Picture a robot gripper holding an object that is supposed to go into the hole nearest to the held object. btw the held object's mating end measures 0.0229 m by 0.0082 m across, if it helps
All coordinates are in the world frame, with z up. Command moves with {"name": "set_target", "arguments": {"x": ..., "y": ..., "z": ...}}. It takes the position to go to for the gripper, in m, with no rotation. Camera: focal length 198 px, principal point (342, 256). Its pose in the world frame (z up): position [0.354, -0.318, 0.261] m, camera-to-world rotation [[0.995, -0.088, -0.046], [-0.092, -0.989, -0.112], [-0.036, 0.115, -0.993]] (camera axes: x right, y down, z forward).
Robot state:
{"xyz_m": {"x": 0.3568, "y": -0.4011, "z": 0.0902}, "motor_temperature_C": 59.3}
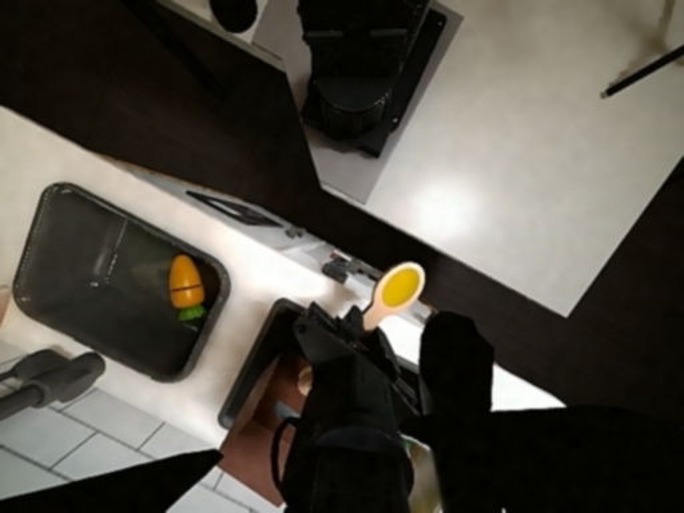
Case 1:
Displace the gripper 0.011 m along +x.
{"name": "set_target", "arguments": {"x": 0.3678, "y": -0.4011, "z": 0.0902}}
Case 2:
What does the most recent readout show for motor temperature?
59.3 C
